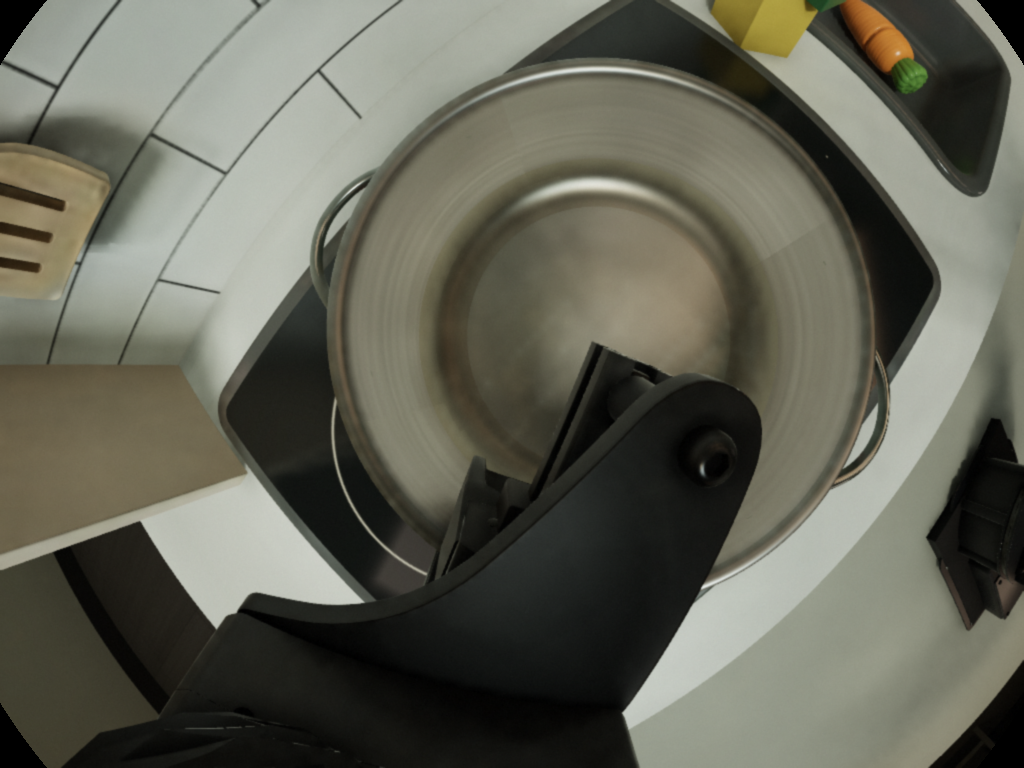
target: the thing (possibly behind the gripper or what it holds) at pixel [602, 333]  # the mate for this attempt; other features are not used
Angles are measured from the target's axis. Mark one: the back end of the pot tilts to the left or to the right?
left
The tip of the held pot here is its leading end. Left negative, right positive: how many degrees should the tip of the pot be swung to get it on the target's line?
-2°
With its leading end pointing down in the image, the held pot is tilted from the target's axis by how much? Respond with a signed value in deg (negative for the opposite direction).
1
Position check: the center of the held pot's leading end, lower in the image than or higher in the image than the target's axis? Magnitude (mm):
lower, 0.6 mm
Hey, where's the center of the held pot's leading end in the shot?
(600,334)
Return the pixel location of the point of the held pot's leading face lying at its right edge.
(747,337)
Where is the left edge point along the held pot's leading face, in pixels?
(448,336)
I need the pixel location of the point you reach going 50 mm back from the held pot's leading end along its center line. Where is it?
(614,308)
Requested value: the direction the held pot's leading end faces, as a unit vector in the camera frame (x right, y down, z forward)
[0.16, -0.02, 0.99]
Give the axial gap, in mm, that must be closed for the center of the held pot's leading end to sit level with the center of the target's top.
Can't tell exactly when looking along the axis: about 0 to 12 mm. A look from the side would help.
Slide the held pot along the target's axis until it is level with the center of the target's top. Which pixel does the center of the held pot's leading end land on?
(599,335)
